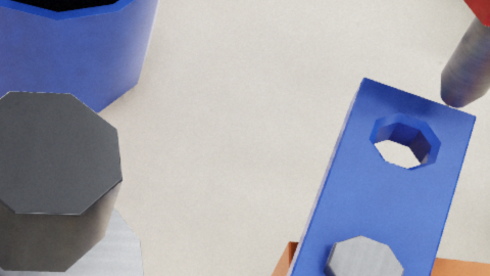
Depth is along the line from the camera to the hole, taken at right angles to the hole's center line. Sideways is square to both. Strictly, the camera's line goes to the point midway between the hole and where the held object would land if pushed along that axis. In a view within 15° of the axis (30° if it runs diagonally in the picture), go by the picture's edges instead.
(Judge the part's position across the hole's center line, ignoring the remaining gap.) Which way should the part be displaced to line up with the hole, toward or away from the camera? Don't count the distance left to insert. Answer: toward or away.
toward

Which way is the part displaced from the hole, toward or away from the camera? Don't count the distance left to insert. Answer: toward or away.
away

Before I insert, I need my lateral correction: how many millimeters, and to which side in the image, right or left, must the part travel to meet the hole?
3 mm, left
